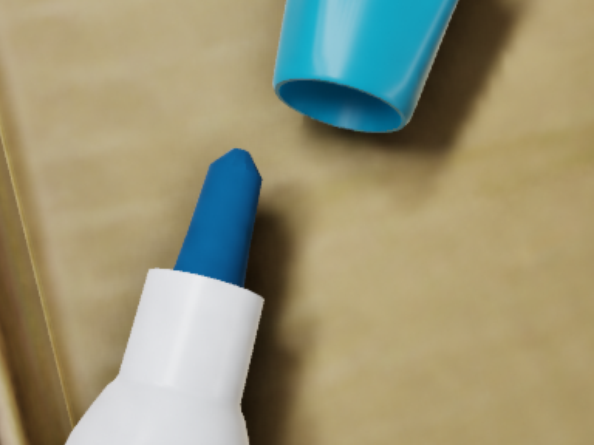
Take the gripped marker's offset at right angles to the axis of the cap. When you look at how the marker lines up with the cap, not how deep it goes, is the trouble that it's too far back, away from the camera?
No
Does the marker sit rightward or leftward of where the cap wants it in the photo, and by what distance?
Leftward, 7.2 mm
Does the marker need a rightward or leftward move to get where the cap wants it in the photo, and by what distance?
Rightward, 7.2 mm
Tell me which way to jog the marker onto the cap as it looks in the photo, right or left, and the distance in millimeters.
Right, 7.2 millimeters
